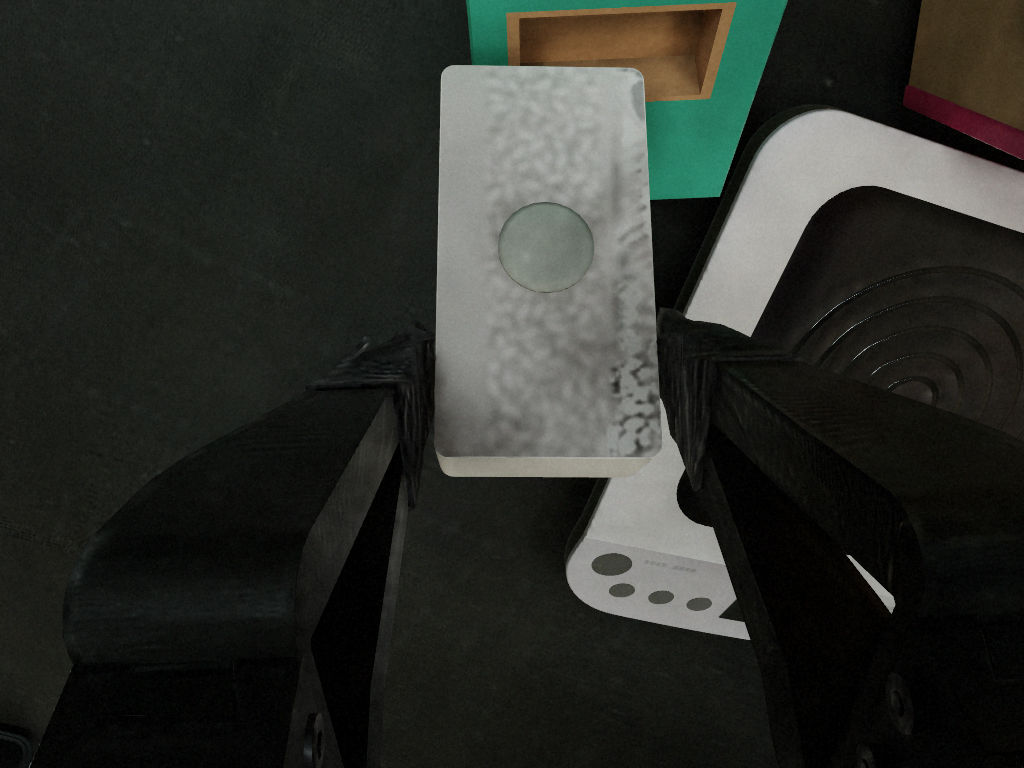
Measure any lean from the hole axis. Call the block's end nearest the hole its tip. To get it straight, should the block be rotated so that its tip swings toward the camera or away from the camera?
Away from the camera
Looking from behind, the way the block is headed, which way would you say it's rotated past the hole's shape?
Clockwise.
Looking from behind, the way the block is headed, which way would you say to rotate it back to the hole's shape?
Counterclockwise.
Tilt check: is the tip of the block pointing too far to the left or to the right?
right
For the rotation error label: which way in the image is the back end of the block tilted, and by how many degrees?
Left, 3°
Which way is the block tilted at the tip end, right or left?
Right
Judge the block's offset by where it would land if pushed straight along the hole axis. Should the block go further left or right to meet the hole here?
right
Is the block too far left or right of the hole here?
left
